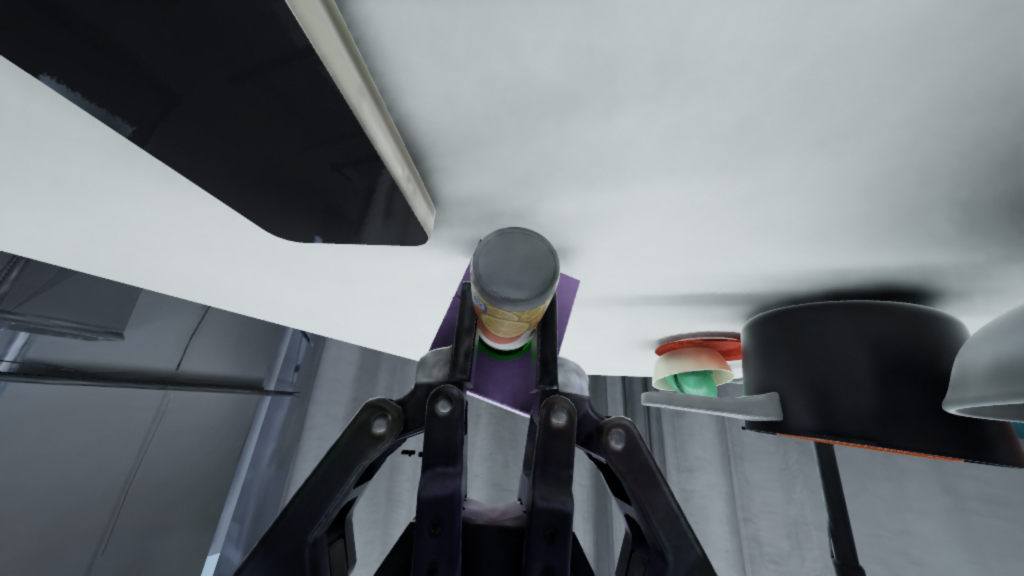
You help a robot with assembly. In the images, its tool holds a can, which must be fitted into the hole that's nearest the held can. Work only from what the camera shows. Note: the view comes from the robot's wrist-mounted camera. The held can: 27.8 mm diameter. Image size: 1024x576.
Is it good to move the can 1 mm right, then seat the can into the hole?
Not yet. Swing the can's tail end 6 degrees right and 6 degrees down in the image, pivoting on its leading end. Then make that move, and push it straight in.

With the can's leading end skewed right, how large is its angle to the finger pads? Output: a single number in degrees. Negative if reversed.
0
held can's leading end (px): (505, 320)
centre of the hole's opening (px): (505, 324)
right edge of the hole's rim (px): (535, 325)
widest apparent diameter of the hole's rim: 62 px
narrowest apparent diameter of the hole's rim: 59 px
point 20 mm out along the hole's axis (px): (513, 312)
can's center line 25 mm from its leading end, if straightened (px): (517, 304)
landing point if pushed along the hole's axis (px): (503, 324)
